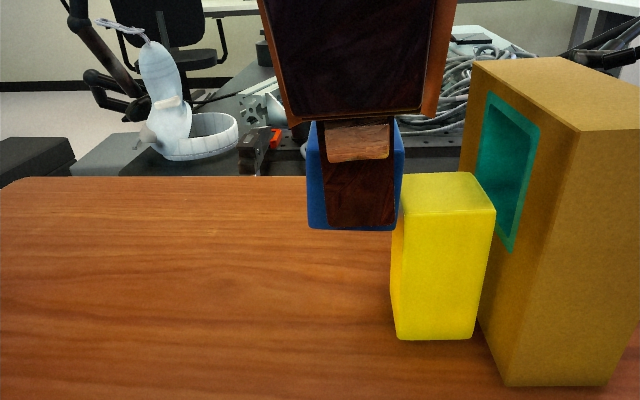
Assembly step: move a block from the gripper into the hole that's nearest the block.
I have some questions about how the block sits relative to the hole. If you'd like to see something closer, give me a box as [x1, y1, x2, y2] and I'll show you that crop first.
[280, 0, 610, 330]
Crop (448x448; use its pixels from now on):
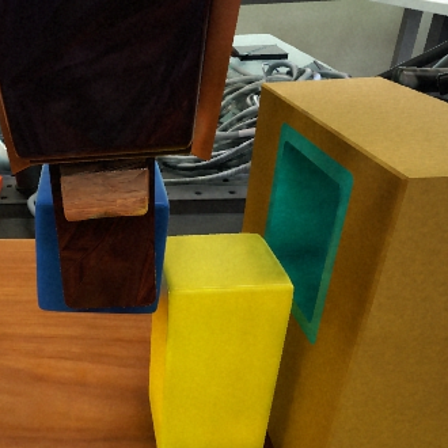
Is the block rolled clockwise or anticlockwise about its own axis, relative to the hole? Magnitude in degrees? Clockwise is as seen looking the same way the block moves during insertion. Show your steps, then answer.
Across its leading end, its midline runs from (152, 283) to (164, 177)
Matched to the hole, that would run from (152, 285) to (164, 176)
So it's rolled about 2° clockwise
Final answer: Clockwise, 2°
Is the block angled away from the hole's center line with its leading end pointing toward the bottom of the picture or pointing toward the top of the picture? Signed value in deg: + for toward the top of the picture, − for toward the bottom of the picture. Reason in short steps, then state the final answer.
Leading end at (158, 233)
30 mm back along its center line: (41, 231)
If it were straight, that would be at (41, 238)
The difference has a component of 7.3 px toward the top of the picture
At about 3.86 px/mm, that's 7.3 / 3.86 = 1.9 mm
Its tail end leans asin(1.9 / 30) = 4° that way, so its leading end points toward the bottom of the picture
Final answer: -4
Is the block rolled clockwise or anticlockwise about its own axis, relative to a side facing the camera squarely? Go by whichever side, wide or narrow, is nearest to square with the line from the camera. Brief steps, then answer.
Across its leading end, its midline runs from (152, 283) to (164, 177)
Square to the camera, that would run from (155, 293) to (160, 173)
So it's rolled about 28° clockwise
Final answer: Clockwise
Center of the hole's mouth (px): (297, 227)
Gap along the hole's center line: 35.1 mm
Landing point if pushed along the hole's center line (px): (297, 228)
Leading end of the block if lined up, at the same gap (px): (157, 233)
